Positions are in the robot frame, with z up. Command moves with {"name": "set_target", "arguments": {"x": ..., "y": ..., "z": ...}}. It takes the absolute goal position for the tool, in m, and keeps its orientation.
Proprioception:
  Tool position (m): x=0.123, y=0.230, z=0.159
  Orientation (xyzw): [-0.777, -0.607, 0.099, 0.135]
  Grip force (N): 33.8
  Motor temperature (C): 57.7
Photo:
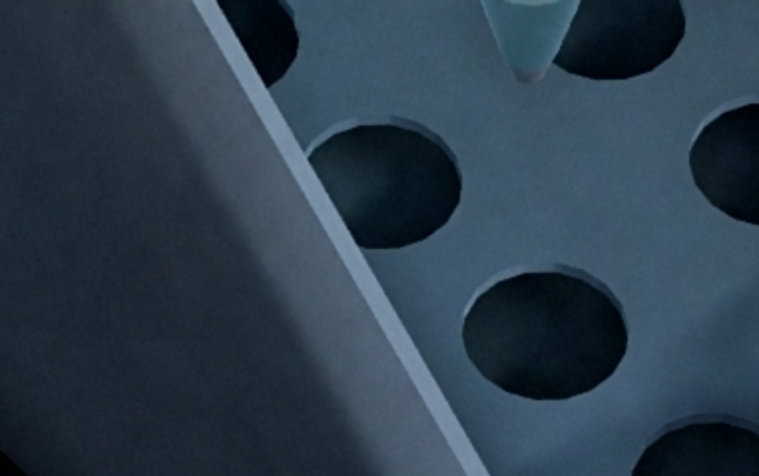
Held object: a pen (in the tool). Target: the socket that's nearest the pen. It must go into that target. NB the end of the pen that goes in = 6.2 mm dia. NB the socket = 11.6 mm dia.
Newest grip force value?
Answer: 33.8 N
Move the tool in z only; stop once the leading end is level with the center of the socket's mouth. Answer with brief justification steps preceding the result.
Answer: Now at x=0.123, y=0.230, z=0.159
Move by x=0.000, y=0.000, z=-0.025
x: 0.123 + 0.000 = 0.123
y: 0.230 + 0.000 = 0.230
z: 0.159 - 0.025 = 0.134
=> {"name": "set_target", "arguments": {"x": 0.123, "y": 0.230, "z": 0.134}}
